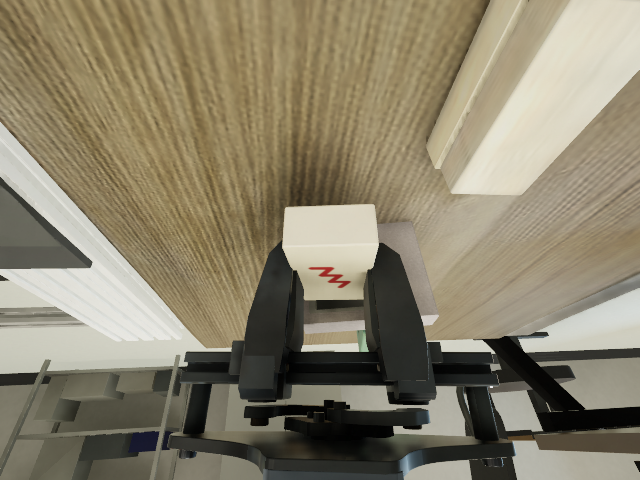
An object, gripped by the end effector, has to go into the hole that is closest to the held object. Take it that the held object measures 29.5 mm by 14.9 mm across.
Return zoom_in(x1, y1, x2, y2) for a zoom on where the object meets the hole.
zoom_in(230, 140, 410, 320)
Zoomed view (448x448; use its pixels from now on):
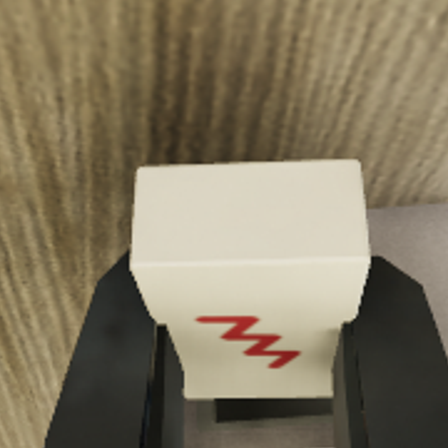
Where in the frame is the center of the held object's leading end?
(259, 361)
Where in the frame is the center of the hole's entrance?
(285, 379)
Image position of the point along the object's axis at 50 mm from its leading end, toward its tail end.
(252, 247)
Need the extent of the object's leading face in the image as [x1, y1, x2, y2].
[184, 324, 337, 400]
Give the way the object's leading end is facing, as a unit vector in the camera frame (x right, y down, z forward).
[0.06, 0.45, 0.89]
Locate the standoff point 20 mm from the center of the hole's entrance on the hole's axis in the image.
(286, 334)
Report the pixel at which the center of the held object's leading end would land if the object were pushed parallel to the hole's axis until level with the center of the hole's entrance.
(260, 379)
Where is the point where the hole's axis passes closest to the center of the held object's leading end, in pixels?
(286, 361)
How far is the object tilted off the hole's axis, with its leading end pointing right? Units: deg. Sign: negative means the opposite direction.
0
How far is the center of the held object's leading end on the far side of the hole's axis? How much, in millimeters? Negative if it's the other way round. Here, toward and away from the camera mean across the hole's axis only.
0.0
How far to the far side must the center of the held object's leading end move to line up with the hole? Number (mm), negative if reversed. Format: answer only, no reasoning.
0.0
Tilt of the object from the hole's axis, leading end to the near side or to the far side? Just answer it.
far side
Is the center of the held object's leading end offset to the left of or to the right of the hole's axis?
left
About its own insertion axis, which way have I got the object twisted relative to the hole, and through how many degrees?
Clockwise, through 3 degrees.
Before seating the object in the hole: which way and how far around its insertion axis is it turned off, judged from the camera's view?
clockwise 3°
